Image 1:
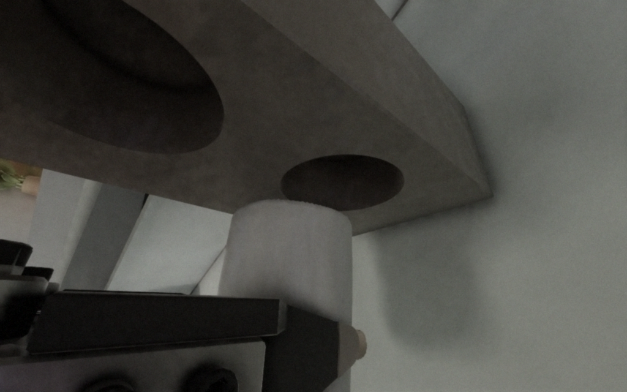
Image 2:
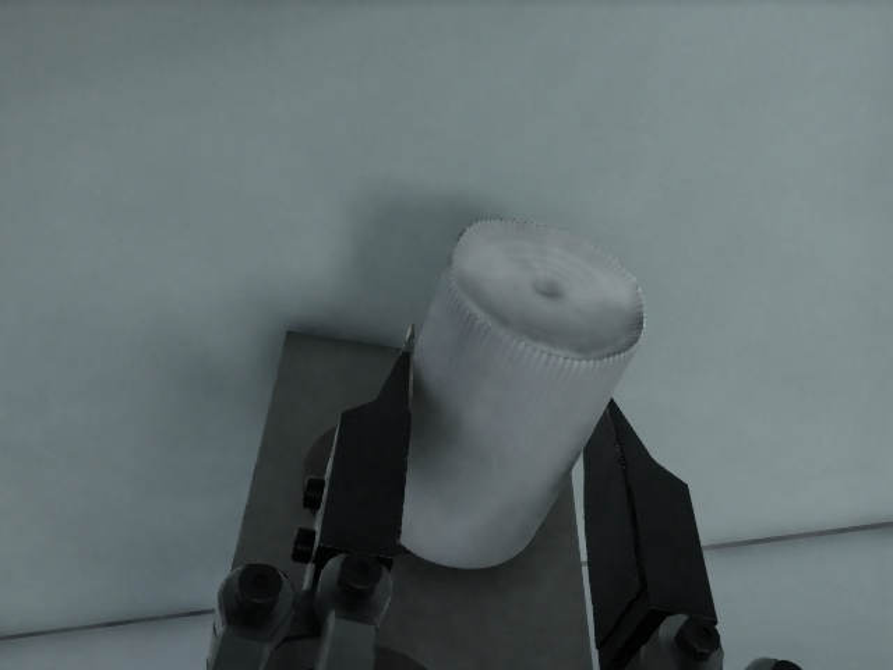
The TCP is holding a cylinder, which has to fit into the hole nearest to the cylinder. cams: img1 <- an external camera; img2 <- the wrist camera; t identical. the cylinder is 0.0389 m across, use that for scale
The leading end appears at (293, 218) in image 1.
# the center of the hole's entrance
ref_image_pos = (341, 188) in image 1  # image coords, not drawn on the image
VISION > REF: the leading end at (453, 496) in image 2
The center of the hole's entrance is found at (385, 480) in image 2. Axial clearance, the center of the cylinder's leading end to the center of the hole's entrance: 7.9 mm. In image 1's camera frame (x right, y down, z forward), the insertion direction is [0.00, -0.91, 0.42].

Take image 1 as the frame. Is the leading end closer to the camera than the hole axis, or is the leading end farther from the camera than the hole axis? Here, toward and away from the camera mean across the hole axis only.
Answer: Farther

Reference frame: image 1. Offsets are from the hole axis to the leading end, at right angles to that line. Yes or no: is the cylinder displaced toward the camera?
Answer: No

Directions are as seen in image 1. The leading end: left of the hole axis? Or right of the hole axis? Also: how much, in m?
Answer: Left, 0.016 m

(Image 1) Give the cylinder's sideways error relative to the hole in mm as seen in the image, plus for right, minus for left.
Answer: -16 mm

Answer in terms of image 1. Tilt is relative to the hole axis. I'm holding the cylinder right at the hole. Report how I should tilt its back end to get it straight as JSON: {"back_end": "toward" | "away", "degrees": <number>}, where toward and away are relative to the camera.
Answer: {"back_end": "toward", "degrees": 2}

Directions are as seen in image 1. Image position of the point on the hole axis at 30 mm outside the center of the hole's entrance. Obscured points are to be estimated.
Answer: (346, 287)

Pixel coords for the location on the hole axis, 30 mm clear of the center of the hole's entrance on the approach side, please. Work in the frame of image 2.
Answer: (406, 391)

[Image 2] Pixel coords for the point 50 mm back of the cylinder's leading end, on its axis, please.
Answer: (526, 335)

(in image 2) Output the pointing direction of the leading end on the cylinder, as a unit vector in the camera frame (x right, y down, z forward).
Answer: [-0.26, 0.71, 0.66]

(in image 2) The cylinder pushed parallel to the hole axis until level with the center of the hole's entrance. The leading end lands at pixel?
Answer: (446, 517)

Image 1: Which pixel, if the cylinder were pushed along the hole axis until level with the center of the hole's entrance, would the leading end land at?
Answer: (294, 196)

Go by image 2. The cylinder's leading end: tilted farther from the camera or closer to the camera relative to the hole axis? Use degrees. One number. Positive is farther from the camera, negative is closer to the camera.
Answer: 0
